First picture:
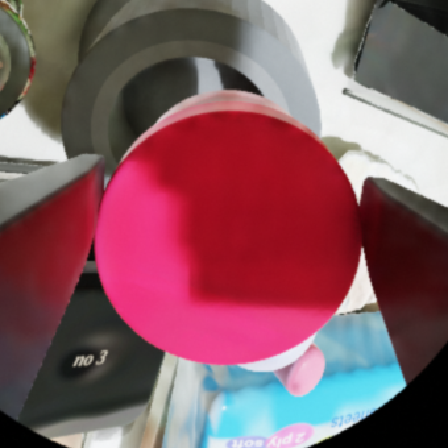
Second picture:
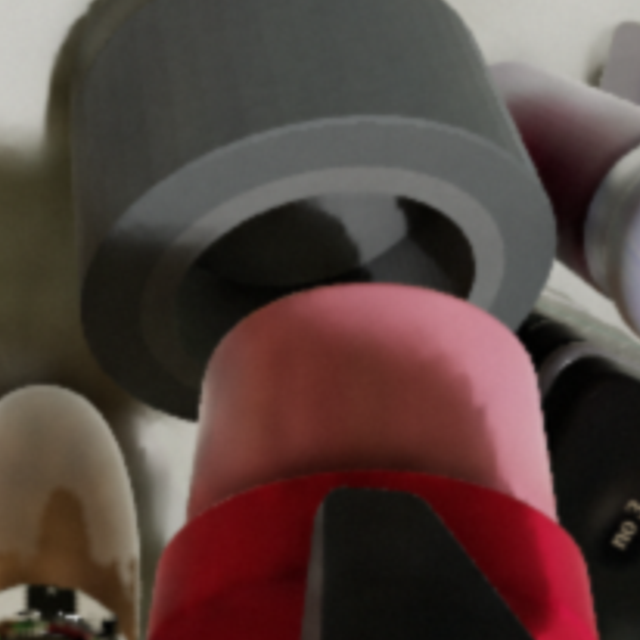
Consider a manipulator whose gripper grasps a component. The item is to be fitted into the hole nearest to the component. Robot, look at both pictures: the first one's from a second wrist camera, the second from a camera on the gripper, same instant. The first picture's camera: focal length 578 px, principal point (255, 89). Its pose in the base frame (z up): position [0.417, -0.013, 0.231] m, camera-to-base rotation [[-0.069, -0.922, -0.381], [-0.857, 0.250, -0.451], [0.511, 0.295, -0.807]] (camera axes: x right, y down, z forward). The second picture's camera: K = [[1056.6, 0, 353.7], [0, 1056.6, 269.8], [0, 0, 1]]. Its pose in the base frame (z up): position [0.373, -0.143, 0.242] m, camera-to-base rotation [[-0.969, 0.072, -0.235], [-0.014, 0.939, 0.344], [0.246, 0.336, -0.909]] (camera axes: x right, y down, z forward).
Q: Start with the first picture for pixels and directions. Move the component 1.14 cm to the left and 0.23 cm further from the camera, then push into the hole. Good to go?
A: Not yet. Swing the component's back end 13° further from the camera, pivoting on its leading end. Then make that move, and slide it straight in.
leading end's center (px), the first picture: (226, 176)
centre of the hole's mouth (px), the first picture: (192, 135)
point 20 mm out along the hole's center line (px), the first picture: (187, 167)
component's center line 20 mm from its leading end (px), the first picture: (228, 202)
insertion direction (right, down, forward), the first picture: [-0.03, -0.38, 0.92]
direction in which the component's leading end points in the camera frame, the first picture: [-0.06, -0.16, 0.98]
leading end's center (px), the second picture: (369, 391)
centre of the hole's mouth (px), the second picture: (327, 301)
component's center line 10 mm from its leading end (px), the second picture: (370, 447)
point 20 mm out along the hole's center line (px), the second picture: (351, 396)
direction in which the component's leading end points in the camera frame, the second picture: [0.01, -0.72, 0.70]
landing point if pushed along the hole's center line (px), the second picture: (334, 256)
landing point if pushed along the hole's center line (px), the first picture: (228, 132)
